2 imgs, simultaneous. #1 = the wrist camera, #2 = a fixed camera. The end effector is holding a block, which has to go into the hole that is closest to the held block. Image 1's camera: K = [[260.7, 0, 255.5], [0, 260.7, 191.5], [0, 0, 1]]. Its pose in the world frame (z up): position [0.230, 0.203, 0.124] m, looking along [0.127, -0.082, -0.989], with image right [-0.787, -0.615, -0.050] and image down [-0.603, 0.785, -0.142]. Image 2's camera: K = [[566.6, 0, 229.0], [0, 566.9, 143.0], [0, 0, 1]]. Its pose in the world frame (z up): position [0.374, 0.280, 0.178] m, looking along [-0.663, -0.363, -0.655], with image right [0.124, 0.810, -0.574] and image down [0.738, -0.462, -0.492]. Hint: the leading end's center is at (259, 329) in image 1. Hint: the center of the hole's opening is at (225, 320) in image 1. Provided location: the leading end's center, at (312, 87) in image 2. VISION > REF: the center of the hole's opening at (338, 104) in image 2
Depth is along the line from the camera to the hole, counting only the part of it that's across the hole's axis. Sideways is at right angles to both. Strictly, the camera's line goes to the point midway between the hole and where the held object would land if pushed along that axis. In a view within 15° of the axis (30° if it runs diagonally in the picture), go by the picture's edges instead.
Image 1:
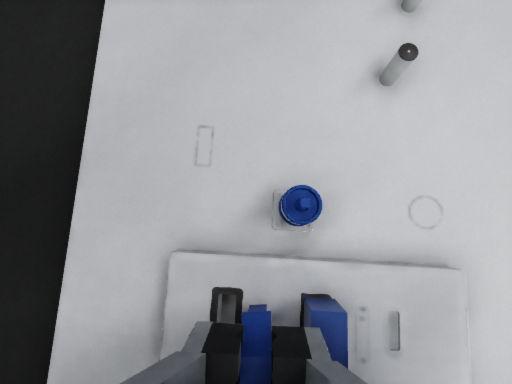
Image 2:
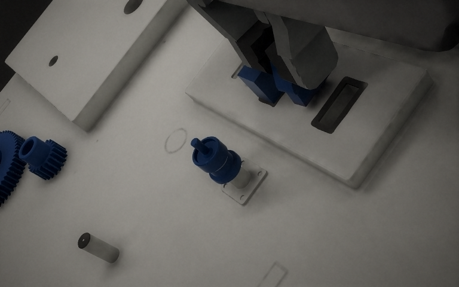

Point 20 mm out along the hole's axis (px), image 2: (314, 75)
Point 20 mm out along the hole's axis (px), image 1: (215, 341)
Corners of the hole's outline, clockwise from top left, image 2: (346, 82), (359, 87), (330, 127), (317, 121)
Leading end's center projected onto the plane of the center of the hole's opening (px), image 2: (316, 92)
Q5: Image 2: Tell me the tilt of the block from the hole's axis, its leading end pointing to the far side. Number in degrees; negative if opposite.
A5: -2.1
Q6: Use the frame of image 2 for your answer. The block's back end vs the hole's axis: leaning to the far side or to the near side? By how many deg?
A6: 2.1° to the far side
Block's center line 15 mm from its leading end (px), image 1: (257, 352)
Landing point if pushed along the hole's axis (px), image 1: (259, 326)
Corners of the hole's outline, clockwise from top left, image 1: (218, 293), (236, 294), (233, 347), (214, 345)
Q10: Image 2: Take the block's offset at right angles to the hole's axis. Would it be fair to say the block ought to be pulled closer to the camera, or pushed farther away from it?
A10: pulled
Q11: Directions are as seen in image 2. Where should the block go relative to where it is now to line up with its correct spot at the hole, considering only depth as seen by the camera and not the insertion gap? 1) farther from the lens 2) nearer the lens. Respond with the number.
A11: 2
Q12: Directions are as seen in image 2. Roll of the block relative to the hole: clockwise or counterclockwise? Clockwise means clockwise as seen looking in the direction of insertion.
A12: Counterclockwise
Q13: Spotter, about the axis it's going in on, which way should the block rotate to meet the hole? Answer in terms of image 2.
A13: Clockwise
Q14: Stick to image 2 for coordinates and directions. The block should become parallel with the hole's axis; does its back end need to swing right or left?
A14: Left
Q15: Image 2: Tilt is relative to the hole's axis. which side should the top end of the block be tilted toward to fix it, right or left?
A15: left
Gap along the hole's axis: 4 mm
